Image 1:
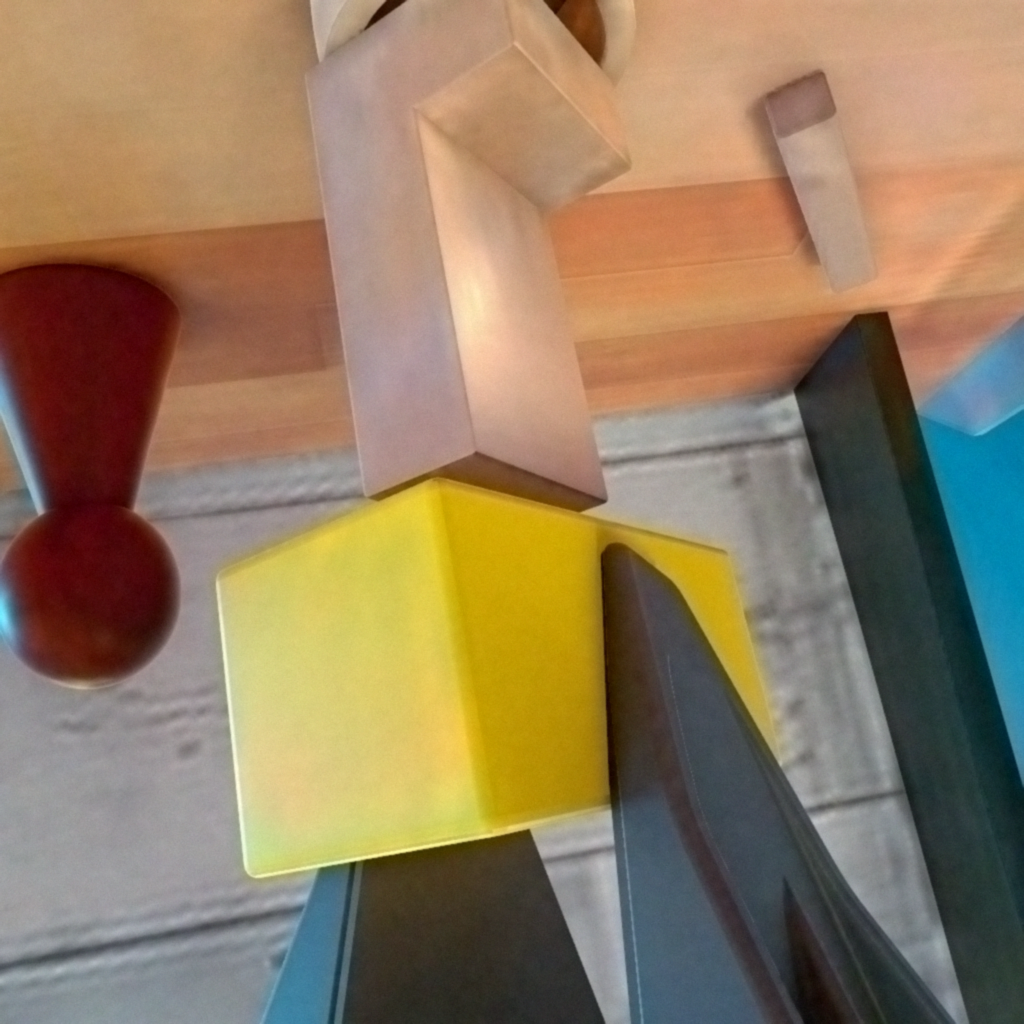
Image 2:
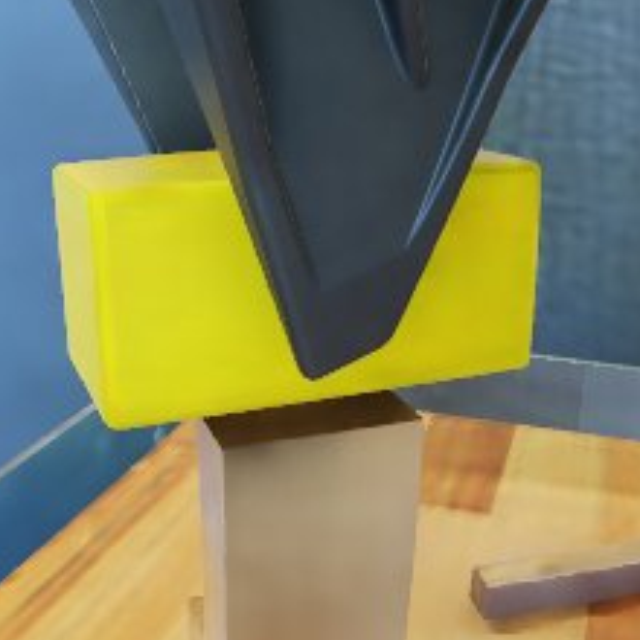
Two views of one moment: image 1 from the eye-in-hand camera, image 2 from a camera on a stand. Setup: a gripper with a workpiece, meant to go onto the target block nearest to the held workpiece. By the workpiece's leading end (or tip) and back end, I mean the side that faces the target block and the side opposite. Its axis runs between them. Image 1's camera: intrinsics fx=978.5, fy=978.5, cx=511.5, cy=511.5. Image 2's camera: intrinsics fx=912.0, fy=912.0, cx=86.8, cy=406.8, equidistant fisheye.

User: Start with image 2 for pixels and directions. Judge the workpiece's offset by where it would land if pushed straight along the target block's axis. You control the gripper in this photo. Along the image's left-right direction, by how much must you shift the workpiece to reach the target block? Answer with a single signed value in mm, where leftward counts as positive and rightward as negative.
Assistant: -1.5 mm
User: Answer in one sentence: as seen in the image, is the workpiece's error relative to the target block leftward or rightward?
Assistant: Its error is leftward.
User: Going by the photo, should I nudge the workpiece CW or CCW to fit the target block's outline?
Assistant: Nudge it 2° CW.
